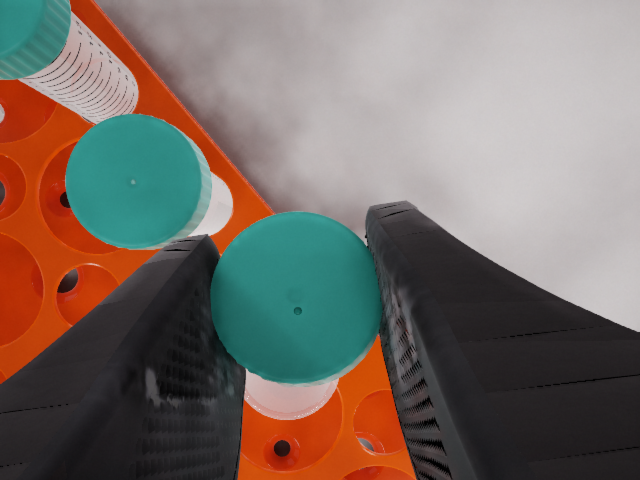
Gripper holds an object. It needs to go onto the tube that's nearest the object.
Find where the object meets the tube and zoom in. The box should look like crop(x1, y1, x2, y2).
crop(120, 70, 470, 420)
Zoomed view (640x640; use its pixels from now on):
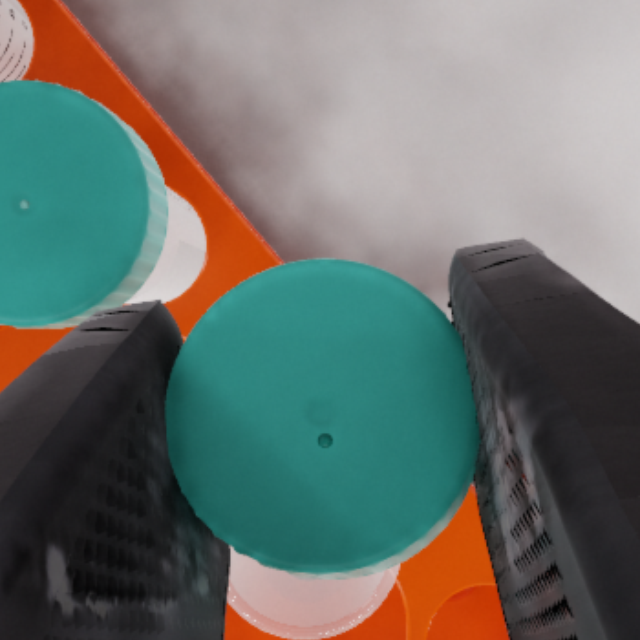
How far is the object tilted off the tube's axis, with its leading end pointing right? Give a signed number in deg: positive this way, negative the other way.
5
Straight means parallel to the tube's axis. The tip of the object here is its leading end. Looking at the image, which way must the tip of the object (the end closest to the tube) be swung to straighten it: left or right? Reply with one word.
left
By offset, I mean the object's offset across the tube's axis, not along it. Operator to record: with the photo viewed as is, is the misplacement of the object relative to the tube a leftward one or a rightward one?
Rightward
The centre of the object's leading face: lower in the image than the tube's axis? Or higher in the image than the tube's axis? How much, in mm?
11.0 mm higher
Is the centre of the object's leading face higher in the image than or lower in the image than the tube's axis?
higher
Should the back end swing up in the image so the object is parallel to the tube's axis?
no
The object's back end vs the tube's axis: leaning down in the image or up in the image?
up
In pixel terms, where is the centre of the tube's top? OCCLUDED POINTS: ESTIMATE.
[305, 543]
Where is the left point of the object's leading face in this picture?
[190, 433]
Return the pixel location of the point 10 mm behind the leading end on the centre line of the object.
[320, 410]
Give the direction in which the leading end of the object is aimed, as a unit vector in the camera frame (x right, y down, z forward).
[0.07, 0.23, 0.97]
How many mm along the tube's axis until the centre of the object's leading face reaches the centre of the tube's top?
Can't tell exactly when looking along the axis: probably 7 to 18 mm. A side view would settle it.
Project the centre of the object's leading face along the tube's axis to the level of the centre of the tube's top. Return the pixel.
[334, 414]
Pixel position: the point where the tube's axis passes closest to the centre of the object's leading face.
[301, 579]
